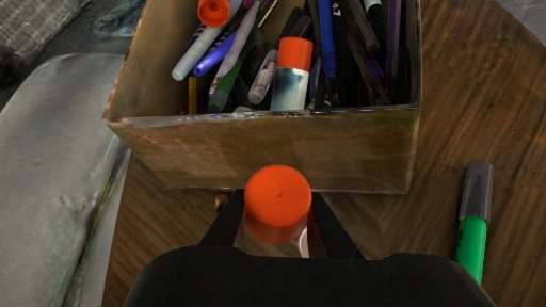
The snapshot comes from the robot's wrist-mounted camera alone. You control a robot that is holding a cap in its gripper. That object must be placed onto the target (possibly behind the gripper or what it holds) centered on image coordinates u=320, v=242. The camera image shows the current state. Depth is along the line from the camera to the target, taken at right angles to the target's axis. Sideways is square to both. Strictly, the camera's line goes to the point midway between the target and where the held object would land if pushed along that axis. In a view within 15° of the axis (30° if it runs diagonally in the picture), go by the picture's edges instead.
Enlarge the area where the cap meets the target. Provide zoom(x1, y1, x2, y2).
zoom(200, 137, 370, 307)
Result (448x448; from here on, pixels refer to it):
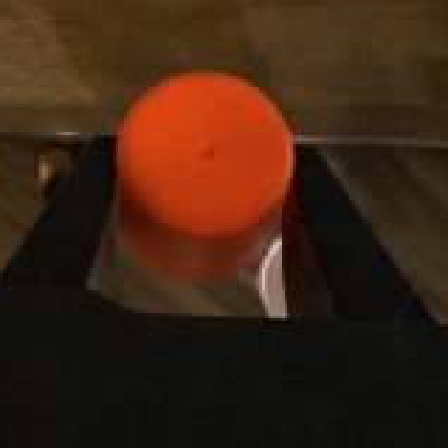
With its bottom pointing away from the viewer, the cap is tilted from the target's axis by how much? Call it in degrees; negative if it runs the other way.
8
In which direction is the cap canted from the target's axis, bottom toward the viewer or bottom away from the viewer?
Away
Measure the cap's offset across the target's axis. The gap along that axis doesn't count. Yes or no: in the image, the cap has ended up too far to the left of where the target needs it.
Yes
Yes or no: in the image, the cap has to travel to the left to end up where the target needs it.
No
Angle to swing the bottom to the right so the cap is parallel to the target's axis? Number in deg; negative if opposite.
13
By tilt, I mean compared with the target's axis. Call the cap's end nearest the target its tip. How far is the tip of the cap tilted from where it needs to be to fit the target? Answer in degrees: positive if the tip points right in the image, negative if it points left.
-13°
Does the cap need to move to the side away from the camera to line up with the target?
No
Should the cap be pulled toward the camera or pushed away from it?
pulled
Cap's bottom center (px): (197, 202)
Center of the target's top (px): (318, 278)
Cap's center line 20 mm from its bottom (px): (204, 157)
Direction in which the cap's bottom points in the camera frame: [-0.05, 0.46, 0.89]
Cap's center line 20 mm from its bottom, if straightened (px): (168, 153)
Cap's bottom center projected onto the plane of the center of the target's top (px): (238, 271)
